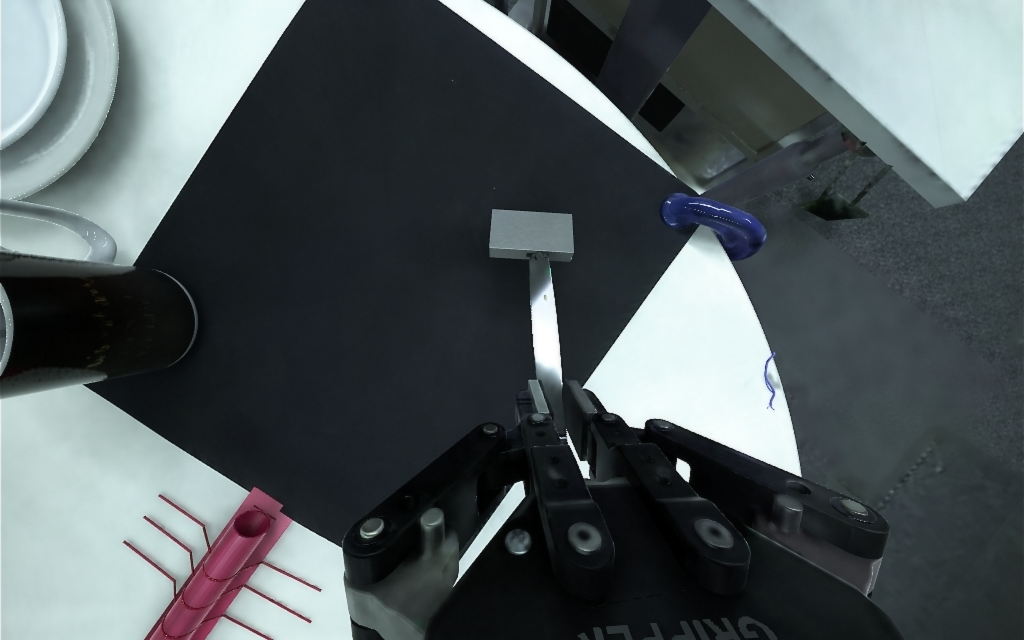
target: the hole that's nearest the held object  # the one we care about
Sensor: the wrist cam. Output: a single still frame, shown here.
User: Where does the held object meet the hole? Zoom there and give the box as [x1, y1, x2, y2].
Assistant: [490, 230, 590, 330]
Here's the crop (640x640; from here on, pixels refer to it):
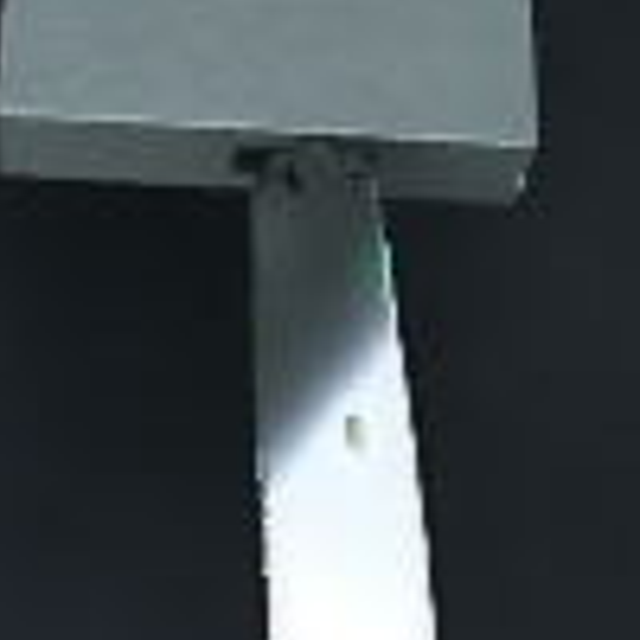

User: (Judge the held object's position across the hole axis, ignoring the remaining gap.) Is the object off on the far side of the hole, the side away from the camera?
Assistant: No

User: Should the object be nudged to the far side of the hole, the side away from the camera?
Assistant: Yes

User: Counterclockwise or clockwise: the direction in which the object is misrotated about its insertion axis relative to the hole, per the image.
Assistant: counterclockwise

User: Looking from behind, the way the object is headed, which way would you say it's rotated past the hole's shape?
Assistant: Counterclockwise.

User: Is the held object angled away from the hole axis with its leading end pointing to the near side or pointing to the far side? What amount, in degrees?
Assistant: 1.5 degrees to the far side

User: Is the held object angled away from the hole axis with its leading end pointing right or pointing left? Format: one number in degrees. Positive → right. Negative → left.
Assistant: -4.6

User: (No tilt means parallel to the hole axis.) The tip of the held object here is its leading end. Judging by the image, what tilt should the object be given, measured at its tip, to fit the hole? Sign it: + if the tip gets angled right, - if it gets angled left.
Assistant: 4.6°
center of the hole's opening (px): (304, 163)
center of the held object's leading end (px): (310, 154)
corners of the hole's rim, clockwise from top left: (235, 145), (379, 154), (372, 179), (231, 171)
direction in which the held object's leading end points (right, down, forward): [-0.04, -0.90, 0.43]
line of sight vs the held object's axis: 52.7 degrees
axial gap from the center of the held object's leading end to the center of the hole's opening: 2 mm
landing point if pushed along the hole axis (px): (310, 137)
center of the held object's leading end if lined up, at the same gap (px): (304, 179)
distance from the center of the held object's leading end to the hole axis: 4 mm
